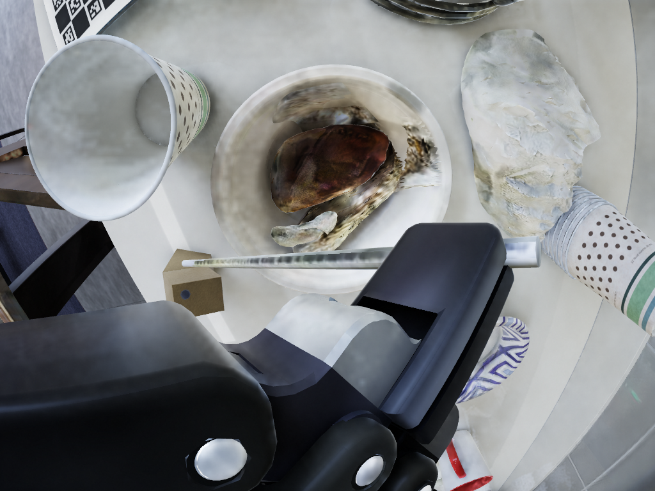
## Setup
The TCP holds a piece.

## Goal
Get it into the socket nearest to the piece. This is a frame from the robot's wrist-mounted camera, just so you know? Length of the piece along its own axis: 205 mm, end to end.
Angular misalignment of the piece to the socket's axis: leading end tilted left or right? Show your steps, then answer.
Leading end at (184, 263)
50 mm back along its center line: (209, 263)
If it were straight, that would be at (205, 282)
The difference has a component of 5.7 px right
At about 1.74 px/mm, that's 5.7 / 1.74 = 3.3 mm
Its back end leans asin(3.3 / 50) = 4° that way, so its leading end points left
Final answer: Left
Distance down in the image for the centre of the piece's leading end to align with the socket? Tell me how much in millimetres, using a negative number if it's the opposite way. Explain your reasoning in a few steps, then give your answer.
Leading end at (184, 263), socket at (185, 294)
Gap along the axis ≈ 3.0 mm
Pushed straight in, it lands at (183, 262)
Its miss has a component of 31.8 px up in the image
Scale that way ≈ 1.38 px/mm
Offset = 31.8 / 1.38 = 23.0 mm
Final answer: 23.0
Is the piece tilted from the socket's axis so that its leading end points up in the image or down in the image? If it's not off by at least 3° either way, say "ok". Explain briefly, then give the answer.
Leading end at (184, 263)
50 mm back along its center line: (209, 263)
If it were straight, that would be at (205, 282)
The difference has a component of 18.0 px up in the image
At about 1.78 px/mm, that's 18.0 / 1.78 = 10.1 mm
Its back end leans asin(10.1 / 50) = 12° that way, so its leading end points down in the image
Final answer: Down
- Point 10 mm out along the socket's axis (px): (189, 298)
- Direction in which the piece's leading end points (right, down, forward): [-0.66, 0.05, 0.75]
